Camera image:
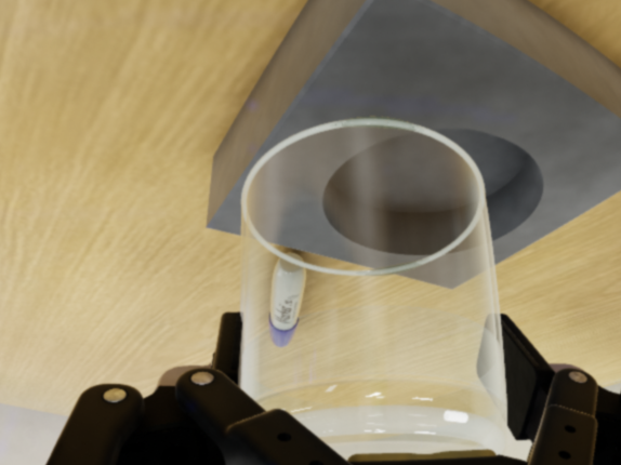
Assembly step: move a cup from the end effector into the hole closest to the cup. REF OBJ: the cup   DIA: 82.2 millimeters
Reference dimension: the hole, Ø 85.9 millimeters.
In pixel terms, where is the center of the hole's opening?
(435, 202)
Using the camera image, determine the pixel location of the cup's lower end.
(364, 205)
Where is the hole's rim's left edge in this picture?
(324, 212)
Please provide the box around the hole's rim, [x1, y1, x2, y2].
[322, 128, 543, 255]
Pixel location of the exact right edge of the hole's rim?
(544, 194)
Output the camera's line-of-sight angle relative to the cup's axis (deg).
51 deg
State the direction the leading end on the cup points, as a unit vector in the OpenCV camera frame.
[0.06, -0.88, 0.47]
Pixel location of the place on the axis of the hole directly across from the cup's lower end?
(439, 233)
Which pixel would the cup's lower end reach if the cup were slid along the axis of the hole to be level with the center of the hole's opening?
(362, 172)
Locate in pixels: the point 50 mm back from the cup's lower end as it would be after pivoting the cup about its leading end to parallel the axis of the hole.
(371, 348)
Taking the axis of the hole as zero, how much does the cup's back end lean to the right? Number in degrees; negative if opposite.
+1
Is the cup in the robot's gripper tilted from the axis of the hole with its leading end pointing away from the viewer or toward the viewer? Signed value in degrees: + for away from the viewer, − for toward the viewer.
+6
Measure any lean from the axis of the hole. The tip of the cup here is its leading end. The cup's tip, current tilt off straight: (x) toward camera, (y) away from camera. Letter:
y
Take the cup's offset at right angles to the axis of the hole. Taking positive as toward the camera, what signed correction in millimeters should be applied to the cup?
-23 mm
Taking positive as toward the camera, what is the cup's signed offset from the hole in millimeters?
+23 mm
